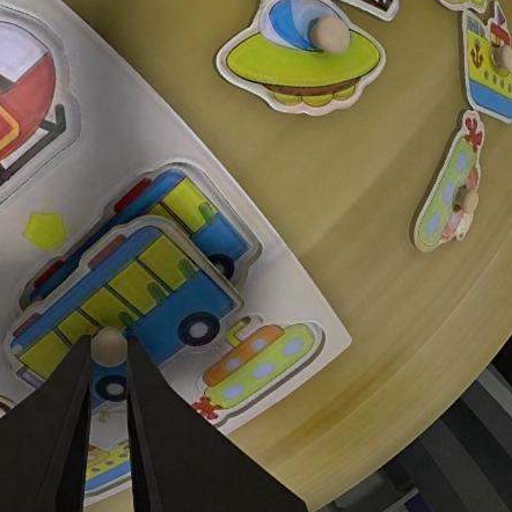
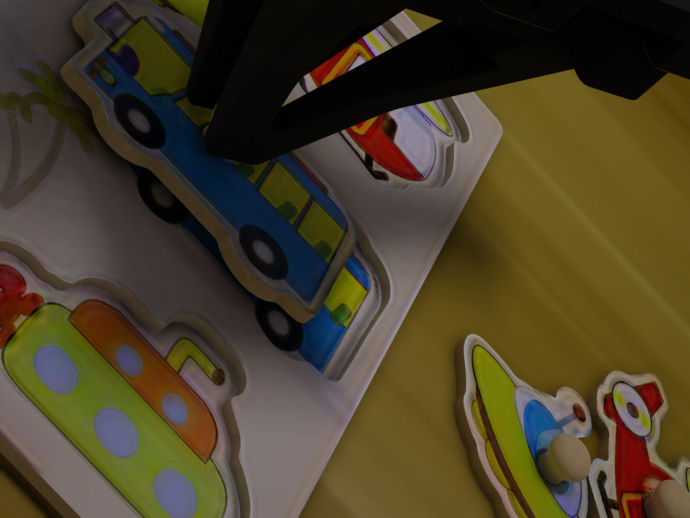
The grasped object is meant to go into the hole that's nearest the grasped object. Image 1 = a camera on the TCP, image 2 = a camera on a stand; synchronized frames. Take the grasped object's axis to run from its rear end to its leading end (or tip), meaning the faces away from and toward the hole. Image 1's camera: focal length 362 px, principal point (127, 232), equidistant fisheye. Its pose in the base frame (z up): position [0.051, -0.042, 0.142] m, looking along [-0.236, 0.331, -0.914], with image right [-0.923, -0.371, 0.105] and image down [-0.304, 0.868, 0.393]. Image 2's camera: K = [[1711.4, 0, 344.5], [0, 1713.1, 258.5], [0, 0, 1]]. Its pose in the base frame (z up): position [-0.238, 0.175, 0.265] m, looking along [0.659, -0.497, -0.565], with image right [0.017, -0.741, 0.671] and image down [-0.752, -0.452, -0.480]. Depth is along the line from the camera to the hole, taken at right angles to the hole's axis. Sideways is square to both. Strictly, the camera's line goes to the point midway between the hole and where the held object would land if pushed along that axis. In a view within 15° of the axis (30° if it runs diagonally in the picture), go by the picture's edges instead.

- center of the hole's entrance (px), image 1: (133, 290)
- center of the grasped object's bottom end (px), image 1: (111, 334)
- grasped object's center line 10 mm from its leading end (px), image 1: (110, 353)
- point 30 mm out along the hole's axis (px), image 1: (147, 354)
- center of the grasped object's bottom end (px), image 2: (203, 151)
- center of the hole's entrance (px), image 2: (247, 202)
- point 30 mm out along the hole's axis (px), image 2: (338, 130)
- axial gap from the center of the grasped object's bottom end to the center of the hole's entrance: 4 mm
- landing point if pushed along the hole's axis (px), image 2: (190, 161)
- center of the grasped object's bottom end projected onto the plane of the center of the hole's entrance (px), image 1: (110, 326)

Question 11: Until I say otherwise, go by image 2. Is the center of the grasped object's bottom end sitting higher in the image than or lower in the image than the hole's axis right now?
higher

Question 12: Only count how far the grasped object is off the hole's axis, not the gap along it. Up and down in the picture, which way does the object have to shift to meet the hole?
Down

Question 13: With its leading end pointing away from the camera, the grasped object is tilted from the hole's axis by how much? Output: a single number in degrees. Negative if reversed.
-7

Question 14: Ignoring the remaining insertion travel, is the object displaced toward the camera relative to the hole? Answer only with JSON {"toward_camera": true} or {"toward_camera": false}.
{"toward_camera": true}

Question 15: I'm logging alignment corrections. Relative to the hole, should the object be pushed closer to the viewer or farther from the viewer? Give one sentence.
It should be pushed farther from the viewer.
